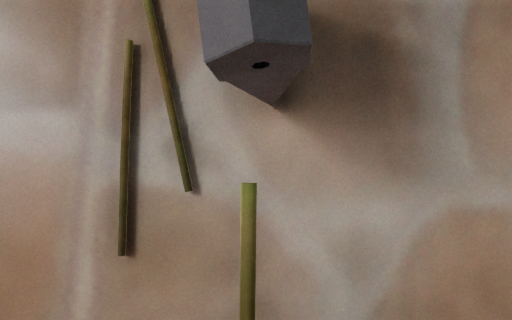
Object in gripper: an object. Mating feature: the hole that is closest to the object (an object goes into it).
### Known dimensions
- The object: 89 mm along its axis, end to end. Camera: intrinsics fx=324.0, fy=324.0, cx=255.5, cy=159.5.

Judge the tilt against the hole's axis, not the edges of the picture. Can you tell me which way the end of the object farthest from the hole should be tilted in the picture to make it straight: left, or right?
Right

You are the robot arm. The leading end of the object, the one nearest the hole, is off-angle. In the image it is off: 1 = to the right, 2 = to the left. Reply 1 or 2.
1

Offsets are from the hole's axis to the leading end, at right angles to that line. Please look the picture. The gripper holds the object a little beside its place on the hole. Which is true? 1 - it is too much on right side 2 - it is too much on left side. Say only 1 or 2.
2

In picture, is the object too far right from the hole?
No

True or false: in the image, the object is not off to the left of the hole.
False

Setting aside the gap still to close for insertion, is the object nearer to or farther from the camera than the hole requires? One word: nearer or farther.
nearer

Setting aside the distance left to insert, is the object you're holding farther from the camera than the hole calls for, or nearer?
Nearer
